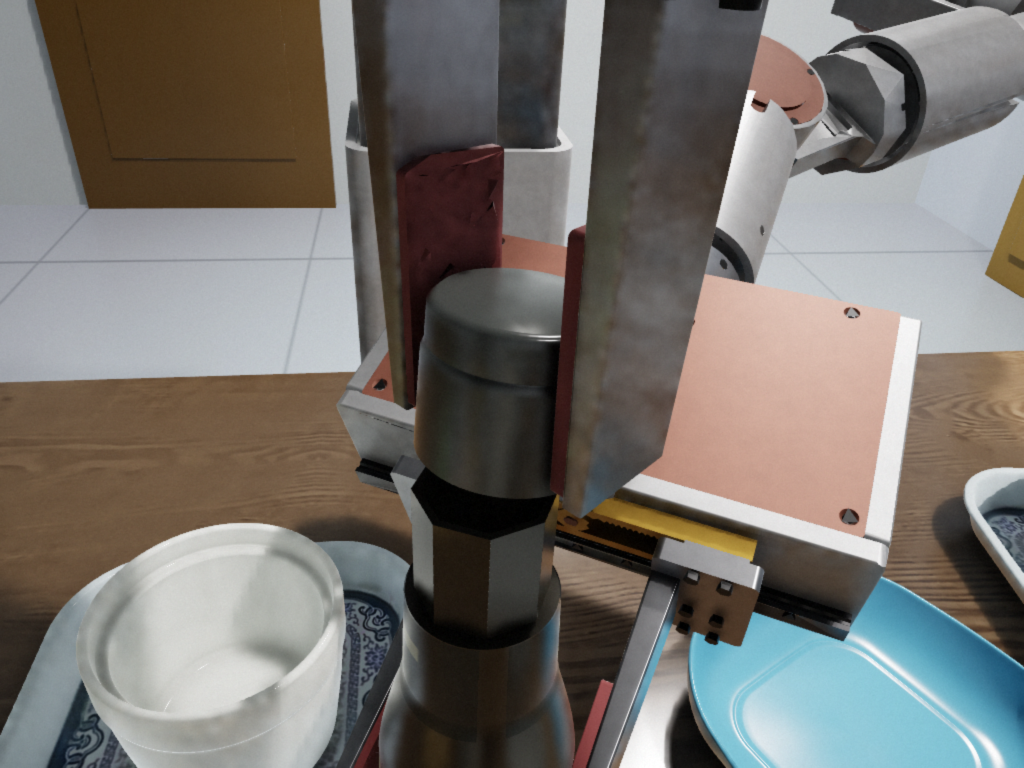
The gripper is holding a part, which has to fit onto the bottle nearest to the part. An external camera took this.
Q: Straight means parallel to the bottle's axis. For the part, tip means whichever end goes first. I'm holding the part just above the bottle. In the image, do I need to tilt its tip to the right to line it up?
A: Yes

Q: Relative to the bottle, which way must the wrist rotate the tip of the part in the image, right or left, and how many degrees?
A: Right, 4 degrees

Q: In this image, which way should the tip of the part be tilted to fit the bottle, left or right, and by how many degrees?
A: Right, 4 degrees

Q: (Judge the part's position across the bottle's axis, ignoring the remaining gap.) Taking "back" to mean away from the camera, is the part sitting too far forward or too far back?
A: too far back

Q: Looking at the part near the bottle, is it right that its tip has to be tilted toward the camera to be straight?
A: No

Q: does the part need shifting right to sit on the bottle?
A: no
